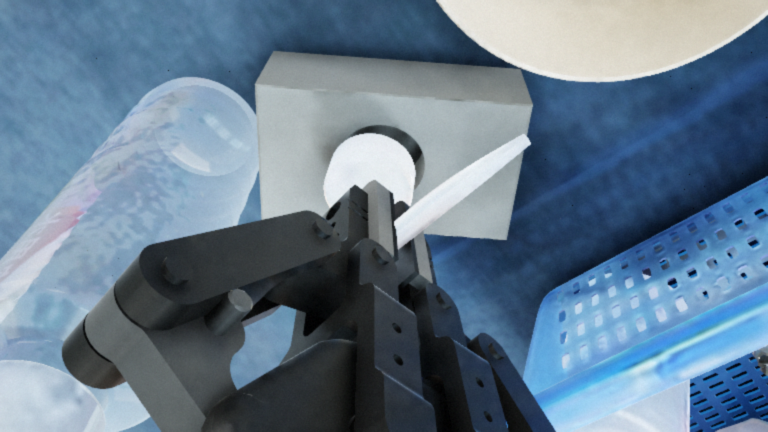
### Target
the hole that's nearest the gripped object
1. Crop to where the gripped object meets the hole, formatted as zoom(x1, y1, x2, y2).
zoom(290, 80, 460, 250)
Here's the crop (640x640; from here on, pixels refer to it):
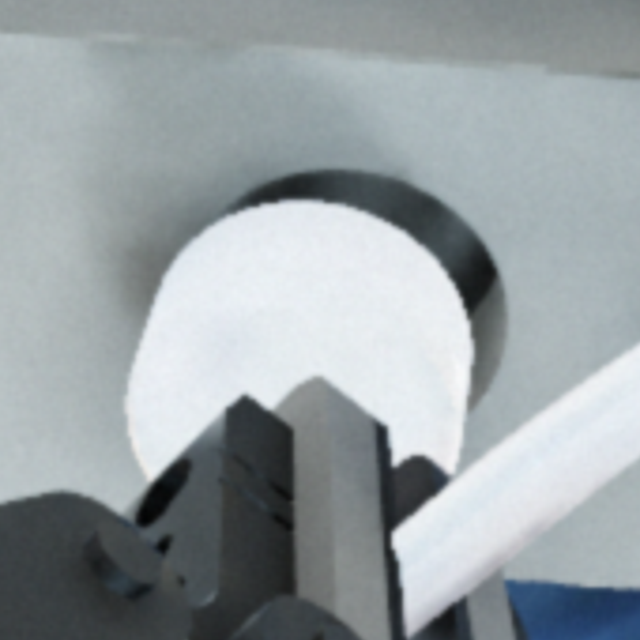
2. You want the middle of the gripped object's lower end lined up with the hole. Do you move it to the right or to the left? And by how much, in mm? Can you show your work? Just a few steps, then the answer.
Leading end at (313, 333), hole at (340, 321)
Gap along the axis ≈ 2.4 mm
Pushed straight in, it lands at (315, 321)
Its miss has a component of 25.5 px to the left
Scale that way ≈ 10.28 px/mm
Offset = 25.5 / 10.28 = 2.5 mm
Answer: 2.5 mm right
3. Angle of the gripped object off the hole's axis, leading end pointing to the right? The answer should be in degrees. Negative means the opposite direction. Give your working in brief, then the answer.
Leading end at (313, 333)
10 mm back along its center line: (300, 391)
If it were straight, that would be at (307, 385)
The difference has a component of 5.4 px to the left
At about 10.73 px/mm, that's 5.4 / 10.73 = 0.5 mm
Its tail end leans asin(0.5 / 10) = 3° that way, so its leading end points to the right
Answer: 3
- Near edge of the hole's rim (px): (359, 170)
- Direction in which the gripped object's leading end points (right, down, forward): [0.11, -0.60, 0.79]
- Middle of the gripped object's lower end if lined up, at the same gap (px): (339, 333)
